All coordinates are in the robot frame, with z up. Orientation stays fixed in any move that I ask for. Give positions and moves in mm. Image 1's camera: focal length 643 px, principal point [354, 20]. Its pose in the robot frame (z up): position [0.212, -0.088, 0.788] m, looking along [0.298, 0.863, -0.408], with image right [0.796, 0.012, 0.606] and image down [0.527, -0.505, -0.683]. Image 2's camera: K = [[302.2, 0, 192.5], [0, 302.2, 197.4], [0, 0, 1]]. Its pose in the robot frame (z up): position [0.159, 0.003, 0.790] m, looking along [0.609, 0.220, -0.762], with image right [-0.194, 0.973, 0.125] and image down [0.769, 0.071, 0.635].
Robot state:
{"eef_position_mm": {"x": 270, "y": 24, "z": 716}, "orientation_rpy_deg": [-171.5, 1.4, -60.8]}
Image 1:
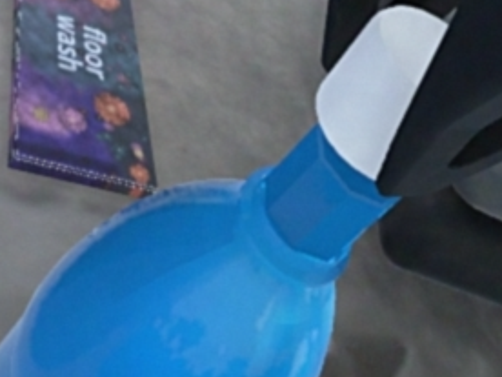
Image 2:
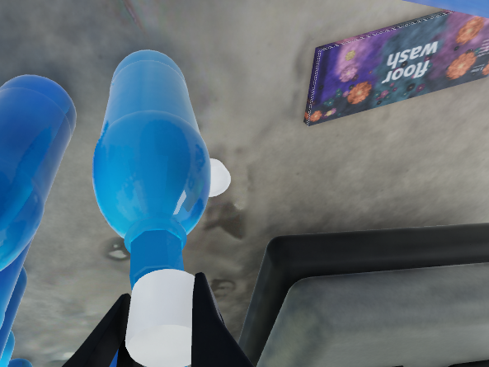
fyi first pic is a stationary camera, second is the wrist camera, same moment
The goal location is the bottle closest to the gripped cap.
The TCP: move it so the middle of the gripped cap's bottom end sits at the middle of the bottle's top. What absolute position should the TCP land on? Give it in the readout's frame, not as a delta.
{"x": 271, "y": 20, "z": 709}

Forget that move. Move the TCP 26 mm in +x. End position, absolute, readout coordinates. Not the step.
{"x": 296, "y": 24, "z": 716}
